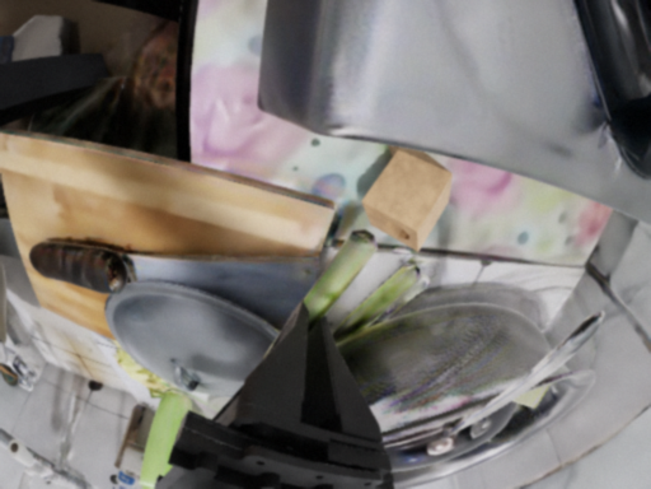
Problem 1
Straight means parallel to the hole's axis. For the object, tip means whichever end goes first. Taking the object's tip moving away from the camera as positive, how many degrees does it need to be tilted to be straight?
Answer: 15°
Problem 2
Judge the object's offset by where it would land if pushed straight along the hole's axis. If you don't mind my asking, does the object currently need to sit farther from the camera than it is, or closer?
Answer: farther
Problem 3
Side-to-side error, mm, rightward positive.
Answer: -11.0 mm
